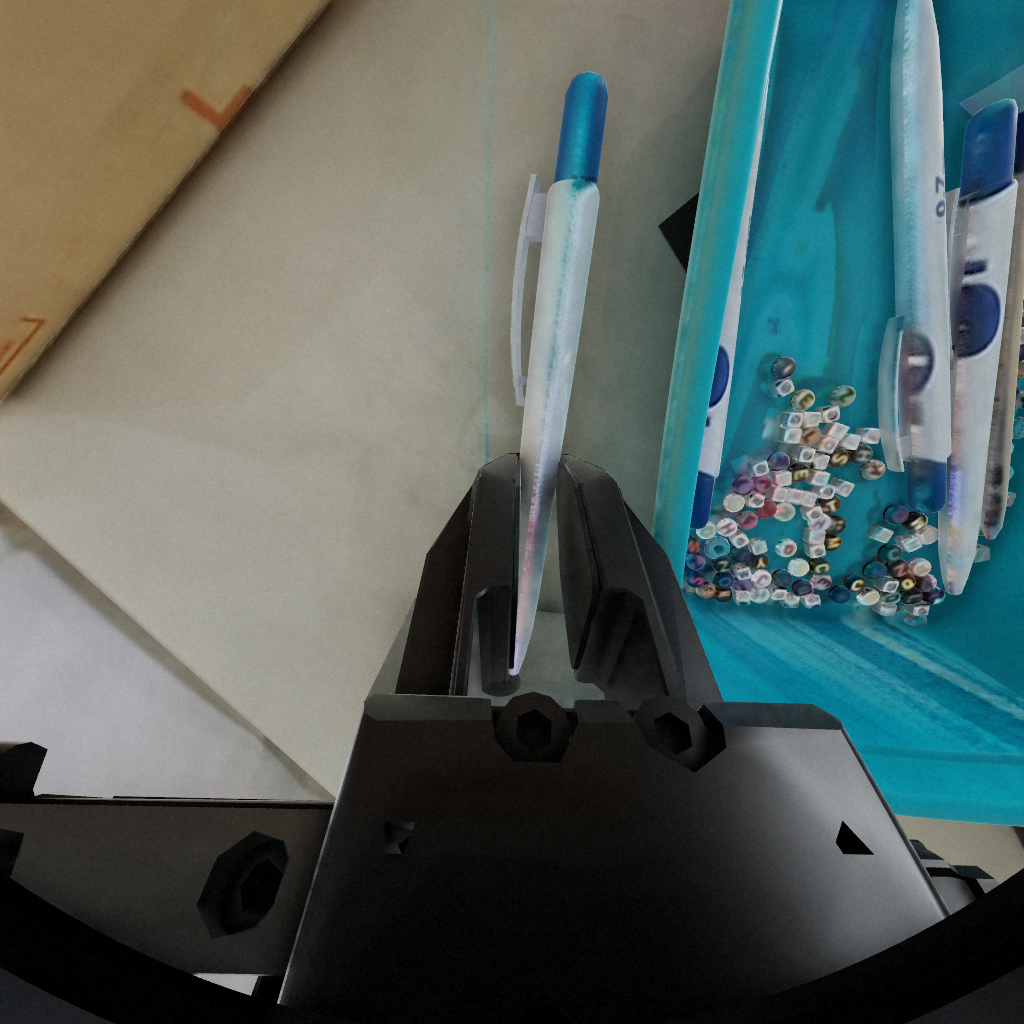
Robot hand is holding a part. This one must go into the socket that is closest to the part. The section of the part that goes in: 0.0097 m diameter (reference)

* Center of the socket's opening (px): (497, 679)
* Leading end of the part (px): (512, 672)
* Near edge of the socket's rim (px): (495, 696)
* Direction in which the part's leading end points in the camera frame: [-0.10, 0.95, 0.30]
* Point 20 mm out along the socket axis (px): (504, 626)
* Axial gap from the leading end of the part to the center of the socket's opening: 6.7 mm
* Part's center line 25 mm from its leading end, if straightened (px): (522, 601)
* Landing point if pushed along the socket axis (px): (510, 690)
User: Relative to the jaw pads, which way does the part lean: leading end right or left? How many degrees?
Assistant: 4° left
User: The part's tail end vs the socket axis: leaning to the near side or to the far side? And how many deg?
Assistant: 0°
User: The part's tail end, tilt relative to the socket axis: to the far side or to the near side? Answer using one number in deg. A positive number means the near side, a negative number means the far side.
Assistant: 0
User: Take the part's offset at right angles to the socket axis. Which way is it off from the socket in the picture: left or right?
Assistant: Right
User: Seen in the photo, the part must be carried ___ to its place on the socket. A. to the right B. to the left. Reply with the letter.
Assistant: B
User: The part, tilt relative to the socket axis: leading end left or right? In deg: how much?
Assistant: 1° right
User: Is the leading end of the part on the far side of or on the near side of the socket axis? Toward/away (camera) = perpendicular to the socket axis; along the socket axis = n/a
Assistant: Near side
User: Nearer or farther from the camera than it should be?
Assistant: nearer
